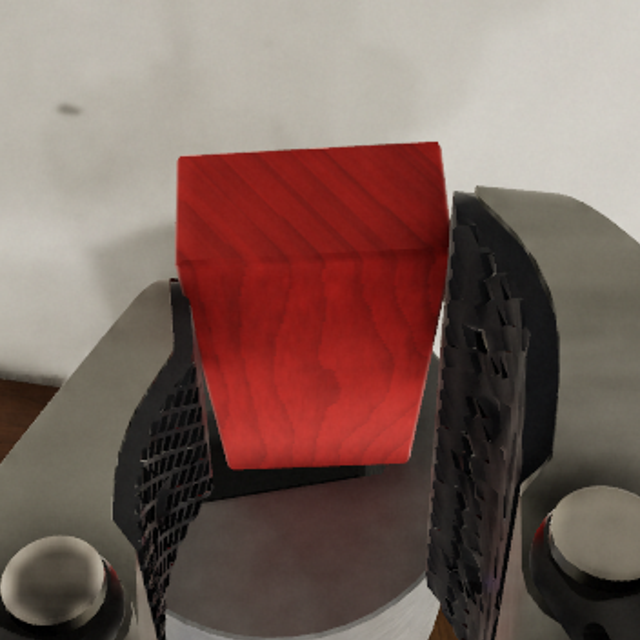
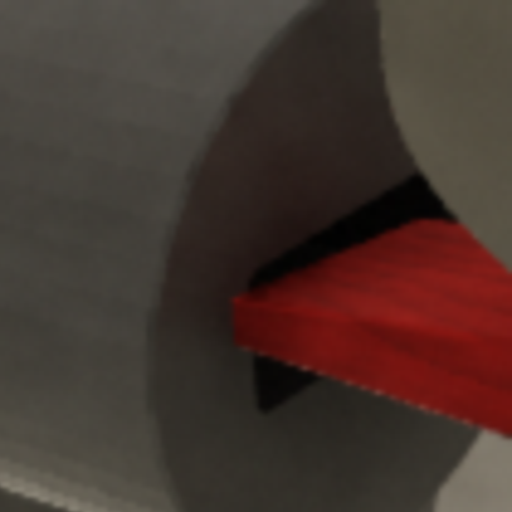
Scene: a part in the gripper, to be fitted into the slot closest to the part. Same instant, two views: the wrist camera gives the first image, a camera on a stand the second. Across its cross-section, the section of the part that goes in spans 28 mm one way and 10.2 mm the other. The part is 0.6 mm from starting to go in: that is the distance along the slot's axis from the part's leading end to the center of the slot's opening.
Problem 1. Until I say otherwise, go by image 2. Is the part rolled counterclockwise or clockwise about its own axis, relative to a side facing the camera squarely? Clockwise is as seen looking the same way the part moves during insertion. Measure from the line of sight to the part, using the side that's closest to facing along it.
counterclockwise

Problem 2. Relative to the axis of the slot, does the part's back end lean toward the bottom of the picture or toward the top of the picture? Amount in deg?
up, 1°

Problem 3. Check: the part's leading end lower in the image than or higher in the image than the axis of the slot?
lower

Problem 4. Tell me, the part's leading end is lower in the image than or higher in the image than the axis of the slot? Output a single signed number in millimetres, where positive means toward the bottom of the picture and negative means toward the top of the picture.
1.2

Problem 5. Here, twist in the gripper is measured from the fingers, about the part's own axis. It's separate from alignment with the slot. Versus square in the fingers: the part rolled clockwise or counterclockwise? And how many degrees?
counterclockwise, 2°

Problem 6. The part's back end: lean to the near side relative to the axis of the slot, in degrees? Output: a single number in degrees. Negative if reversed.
1

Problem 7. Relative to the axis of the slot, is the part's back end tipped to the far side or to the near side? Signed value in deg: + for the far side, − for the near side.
-1

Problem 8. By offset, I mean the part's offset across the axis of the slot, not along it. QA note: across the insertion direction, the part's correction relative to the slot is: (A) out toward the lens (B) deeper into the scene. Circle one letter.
B

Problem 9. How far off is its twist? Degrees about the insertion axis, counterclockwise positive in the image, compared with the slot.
-8

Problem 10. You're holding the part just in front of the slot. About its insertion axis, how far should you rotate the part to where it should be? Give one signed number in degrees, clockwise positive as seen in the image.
-8°
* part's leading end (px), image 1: (317, 452)
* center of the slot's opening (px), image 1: (273, 444)
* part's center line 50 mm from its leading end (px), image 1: (312, 289)
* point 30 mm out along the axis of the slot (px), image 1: (262, 352)
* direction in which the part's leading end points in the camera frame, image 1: [0.08, 0.47, 0.88]
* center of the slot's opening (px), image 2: (365, 277)
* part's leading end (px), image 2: (324, 280)
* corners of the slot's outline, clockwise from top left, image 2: (247, 275), (471, 139), (476, 280), (257, 418)
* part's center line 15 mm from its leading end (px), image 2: (456, 310)
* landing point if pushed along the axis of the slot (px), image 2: (319, 279)
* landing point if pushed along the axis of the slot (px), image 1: (317, 454)
